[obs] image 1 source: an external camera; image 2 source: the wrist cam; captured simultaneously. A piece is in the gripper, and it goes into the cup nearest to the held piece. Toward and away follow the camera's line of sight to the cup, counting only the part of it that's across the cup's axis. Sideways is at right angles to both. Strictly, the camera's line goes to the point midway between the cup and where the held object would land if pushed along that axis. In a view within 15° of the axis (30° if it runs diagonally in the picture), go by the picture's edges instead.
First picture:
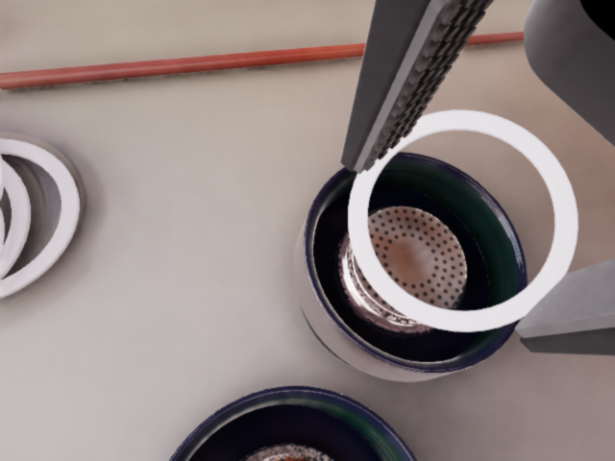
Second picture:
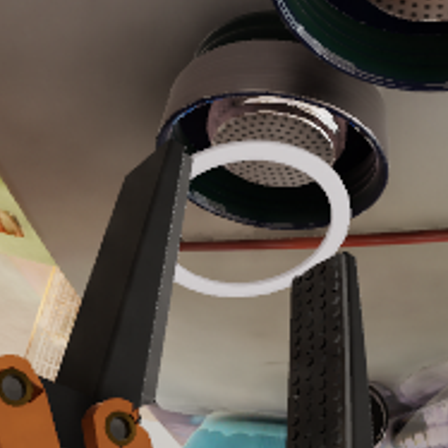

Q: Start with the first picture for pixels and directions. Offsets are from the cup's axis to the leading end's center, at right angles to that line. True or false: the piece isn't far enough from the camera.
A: False

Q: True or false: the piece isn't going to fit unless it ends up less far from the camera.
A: True

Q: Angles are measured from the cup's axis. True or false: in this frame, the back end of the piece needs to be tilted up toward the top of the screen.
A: True

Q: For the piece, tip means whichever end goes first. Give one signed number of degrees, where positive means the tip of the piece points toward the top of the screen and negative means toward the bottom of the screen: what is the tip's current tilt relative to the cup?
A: 2

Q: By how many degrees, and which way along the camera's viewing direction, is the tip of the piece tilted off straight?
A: 23° away from the camera
